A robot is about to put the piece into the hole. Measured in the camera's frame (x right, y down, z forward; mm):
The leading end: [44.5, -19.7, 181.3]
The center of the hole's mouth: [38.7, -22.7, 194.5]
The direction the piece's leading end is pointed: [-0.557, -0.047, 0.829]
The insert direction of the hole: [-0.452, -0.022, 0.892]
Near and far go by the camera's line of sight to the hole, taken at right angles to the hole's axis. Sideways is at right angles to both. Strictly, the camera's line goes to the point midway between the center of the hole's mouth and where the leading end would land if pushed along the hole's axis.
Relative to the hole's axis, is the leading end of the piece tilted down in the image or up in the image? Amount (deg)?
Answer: 2 deg up
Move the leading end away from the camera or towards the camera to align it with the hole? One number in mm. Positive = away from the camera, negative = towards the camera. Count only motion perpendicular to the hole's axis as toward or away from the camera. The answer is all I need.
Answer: 1.2
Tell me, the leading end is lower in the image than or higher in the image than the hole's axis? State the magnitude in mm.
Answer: 2.5 mm lower
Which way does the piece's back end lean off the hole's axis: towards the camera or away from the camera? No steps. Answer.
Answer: Away
